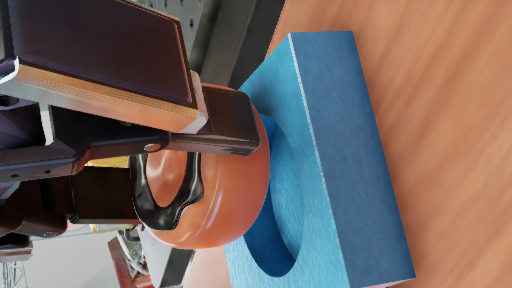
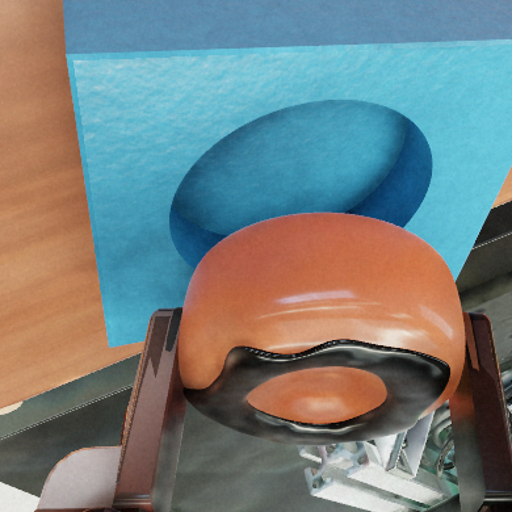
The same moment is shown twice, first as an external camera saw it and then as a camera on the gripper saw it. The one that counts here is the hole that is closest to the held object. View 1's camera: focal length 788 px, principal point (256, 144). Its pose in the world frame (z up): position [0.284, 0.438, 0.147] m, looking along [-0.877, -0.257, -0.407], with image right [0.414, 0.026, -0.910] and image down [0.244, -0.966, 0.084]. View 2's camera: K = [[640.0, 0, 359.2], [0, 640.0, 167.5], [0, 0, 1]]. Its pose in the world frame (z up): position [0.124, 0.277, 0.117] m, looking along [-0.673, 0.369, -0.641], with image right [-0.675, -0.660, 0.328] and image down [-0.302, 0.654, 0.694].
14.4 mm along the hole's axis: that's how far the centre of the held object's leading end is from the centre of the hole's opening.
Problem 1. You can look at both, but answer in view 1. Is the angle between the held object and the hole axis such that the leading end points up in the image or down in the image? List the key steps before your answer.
Leading end at (221, 166)
20 mm back along its center line: (177, 164)
If it were straight, that would be at (170, 171)
The difference has a component of 5.8 px up in the image
At about 2.78 px/mm, that's 5.8 / 2.78 = 2.1 mm
Its rear end leans asin(2.1 / 20) = 6° that way, so its leading end points down in the image
Answer: down

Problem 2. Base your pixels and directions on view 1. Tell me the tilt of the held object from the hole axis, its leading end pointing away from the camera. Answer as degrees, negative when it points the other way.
+17

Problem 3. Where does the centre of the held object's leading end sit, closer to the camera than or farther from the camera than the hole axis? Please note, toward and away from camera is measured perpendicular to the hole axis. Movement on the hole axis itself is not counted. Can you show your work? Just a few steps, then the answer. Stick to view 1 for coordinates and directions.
View 1: leading end at (221, 166), hole at (265, 195)
View 2: leading end at (323, 290), hole at (308, 205)
Let g be the gap along the axis, d the offset away from view 1's camera, and s the offset downward in view 1
s ≈ -12.8 mm
In view 1 it looks 14.9 mm out along the axis: 0.91 g + 0.41 d + 0.01 s = 14.9
In view 2 it looks -3.6 mm across the axis (right is positive): 0.82 d + 0.57 s = -3.6
Solving: g = 14.5 mm, d = 4.5 mm
Answer: farther
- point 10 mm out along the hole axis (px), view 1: (240, 198)
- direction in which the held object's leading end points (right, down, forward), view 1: [0.77, 0.05, 0.64]
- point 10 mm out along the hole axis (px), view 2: (321, 238)
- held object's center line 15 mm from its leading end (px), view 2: (323, 350)
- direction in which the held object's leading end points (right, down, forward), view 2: [-0.03, -0.72, 0.70]
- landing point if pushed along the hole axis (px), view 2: (306, 242)
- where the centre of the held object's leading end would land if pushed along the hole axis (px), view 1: (256, 162)

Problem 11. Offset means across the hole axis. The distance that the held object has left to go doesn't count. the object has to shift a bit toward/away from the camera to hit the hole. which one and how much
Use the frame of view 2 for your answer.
toward, 13.1 mm
